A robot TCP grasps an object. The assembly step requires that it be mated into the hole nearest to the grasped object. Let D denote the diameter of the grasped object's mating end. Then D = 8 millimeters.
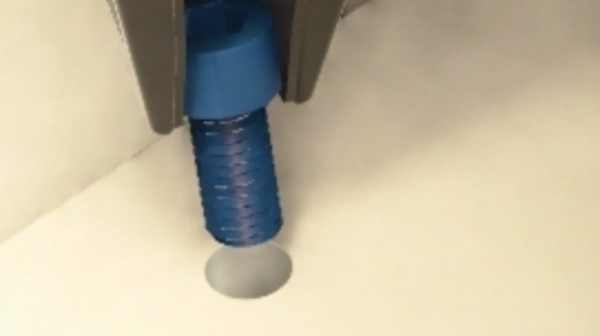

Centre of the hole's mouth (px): (248, 267)
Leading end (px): (244, 226)
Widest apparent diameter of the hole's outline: 87 px
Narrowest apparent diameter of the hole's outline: 59 px
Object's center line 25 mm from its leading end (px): (212, 21)
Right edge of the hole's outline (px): (291, 263)
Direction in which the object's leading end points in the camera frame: [0.18, 0.81, 0.56]
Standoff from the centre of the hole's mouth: 6.4 mm
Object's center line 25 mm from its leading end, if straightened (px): (227, 45)
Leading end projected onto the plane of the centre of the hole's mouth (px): (248, 270)
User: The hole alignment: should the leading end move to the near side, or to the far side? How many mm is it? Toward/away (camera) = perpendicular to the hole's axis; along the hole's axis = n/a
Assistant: Far side, 0.3 mm
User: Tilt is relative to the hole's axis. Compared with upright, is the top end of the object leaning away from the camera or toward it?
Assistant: away
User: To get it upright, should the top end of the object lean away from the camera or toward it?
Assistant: toward
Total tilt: 10 degrees
